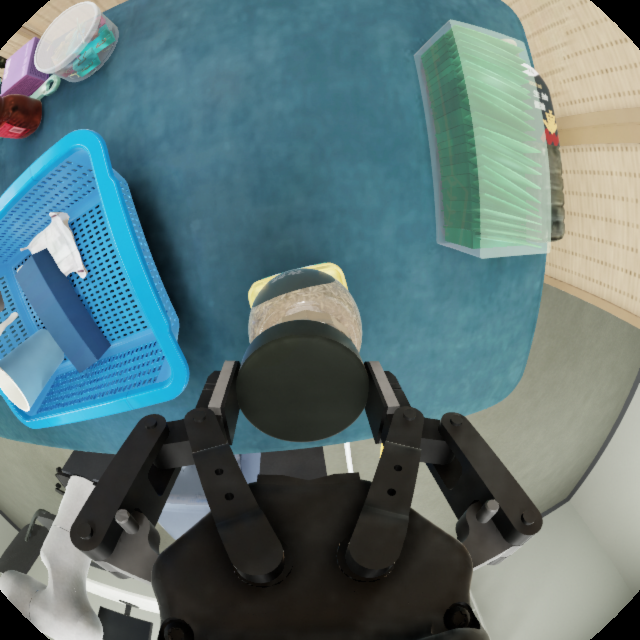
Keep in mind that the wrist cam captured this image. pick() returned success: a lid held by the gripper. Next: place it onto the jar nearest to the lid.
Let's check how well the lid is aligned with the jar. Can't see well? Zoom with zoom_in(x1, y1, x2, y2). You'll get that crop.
zoom_in(190, 220, 390, 420)
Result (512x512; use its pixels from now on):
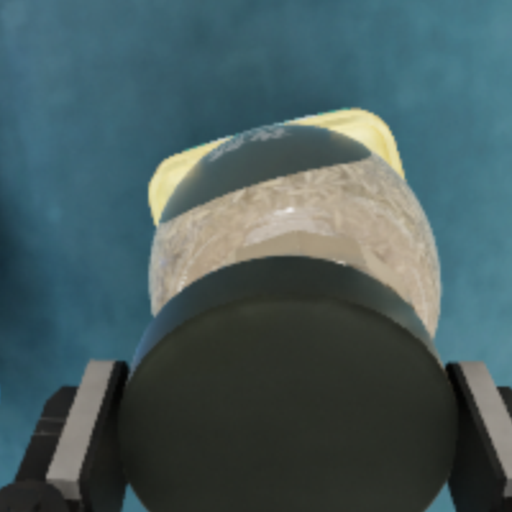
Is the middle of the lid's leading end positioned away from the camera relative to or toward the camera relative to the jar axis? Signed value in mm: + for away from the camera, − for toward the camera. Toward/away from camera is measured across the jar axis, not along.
-5.3
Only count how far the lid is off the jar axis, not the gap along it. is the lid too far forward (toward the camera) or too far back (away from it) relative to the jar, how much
too far forward, 5.3 mm
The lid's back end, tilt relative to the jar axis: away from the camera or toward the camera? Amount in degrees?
Away, 1 degree
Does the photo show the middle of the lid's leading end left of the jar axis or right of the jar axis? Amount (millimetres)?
Left, 5.1 mm
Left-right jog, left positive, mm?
-5.1 mm
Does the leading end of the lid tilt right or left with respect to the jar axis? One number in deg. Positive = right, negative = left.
1
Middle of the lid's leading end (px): (286, 395)
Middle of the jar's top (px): (307, 370)
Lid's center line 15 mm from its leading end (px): (288, 439)
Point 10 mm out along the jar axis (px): (310, 393)
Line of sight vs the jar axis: 31 degrees
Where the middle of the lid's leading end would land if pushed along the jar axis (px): (282, 352)
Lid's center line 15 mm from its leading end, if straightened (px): (290, 439)
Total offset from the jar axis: 7.4 mm
